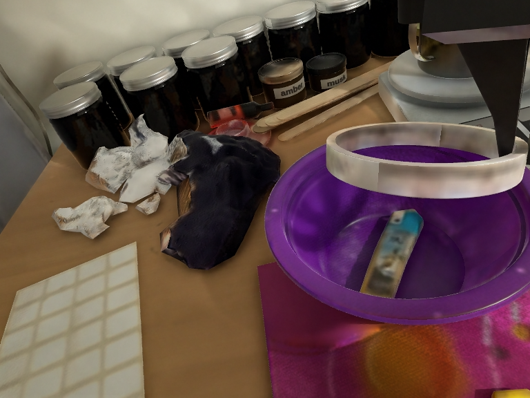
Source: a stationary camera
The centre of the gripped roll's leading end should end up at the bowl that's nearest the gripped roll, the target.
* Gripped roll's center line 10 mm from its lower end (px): (416, 146)
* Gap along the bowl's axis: 25.3 mm
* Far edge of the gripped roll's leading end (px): (412, 143)
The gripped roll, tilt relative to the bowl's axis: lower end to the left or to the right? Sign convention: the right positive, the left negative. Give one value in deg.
-3.1
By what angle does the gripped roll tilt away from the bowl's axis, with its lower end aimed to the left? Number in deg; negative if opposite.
3.1
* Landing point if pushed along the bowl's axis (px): (412, 198)
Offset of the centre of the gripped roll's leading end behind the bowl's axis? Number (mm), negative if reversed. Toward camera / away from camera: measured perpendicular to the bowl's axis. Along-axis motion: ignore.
-0.3
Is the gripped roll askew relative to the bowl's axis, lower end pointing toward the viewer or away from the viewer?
Toward
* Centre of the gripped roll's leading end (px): (414, 164)
